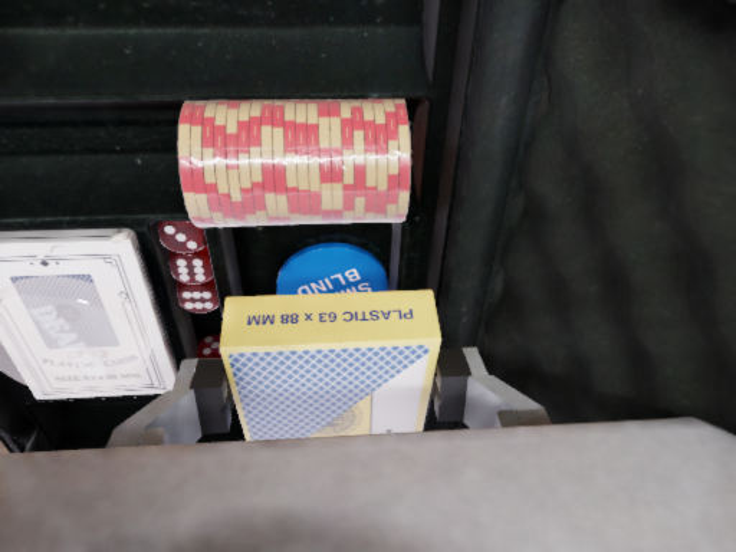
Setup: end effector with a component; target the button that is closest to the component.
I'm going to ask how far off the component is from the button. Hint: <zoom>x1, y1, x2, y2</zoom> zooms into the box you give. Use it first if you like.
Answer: <zoom>160, 150, 540, 530</zoom>
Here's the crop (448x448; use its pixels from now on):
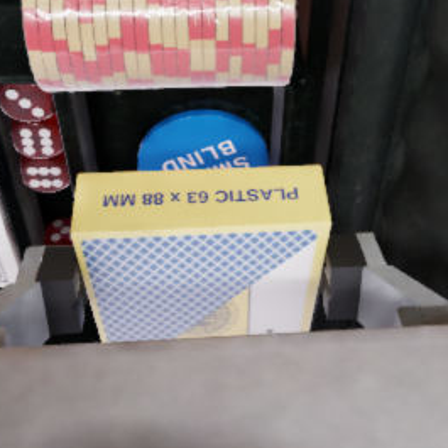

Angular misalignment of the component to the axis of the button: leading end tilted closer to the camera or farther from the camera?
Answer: closer

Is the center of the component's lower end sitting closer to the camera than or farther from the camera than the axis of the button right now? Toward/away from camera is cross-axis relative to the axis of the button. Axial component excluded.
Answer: closer

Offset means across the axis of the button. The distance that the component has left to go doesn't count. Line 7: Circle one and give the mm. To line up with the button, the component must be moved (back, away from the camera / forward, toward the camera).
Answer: Back, away from the camera, 4.1 mm

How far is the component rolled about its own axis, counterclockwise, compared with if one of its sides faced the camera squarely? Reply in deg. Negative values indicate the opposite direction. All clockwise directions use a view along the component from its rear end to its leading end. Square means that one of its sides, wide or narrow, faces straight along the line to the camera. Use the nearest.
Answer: 0
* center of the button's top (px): (203, 166)
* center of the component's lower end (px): (204, 260)
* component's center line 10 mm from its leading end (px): (205, 288)
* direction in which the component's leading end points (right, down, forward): [-0.07, -0.74, 0.67]

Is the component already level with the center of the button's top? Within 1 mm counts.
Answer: no
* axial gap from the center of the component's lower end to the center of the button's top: 47.3 mm
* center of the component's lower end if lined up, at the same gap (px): (208, 268)
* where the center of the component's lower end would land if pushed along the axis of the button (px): (200, 158)
